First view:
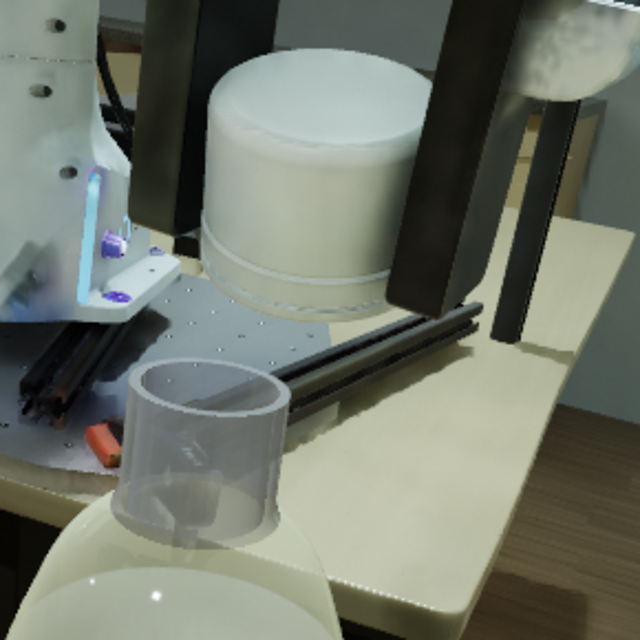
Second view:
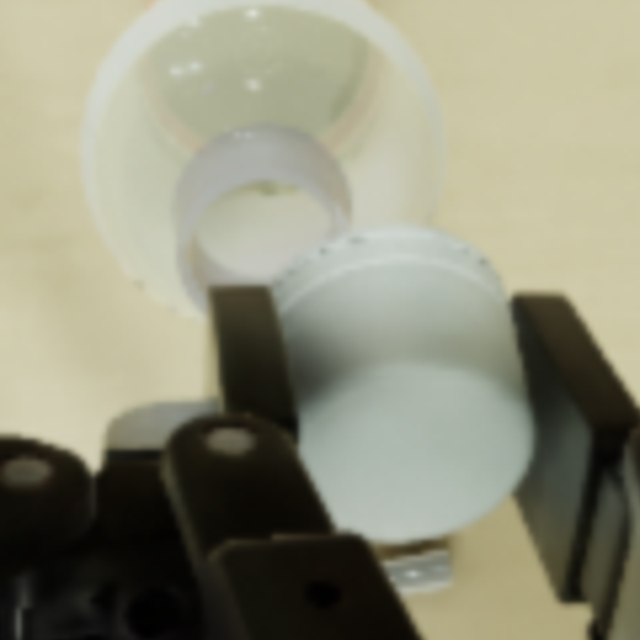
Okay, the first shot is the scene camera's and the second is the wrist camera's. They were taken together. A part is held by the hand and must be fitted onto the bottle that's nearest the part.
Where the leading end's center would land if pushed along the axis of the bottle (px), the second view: (367, 266)
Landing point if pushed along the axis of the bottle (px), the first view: (292, 411)
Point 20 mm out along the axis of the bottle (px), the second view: (267, 302)
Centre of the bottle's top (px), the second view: (266, 255)
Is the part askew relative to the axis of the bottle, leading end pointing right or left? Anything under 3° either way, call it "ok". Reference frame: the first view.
Right
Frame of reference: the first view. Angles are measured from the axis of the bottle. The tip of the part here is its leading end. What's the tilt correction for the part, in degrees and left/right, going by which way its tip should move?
5° left
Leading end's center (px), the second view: (381, 321)
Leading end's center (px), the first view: (315, 258)
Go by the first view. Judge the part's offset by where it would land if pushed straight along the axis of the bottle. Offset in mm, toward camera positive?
6.4 mm
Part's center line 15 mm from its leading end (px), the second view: (396, 405)
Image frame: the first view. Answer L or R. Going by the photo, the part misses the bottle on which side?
R
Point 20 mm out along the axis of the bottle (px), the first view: (226, 255)
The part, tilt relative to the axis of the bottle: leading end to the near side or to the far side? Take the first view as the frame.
Far side
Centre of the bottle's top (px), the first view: (211, 384)
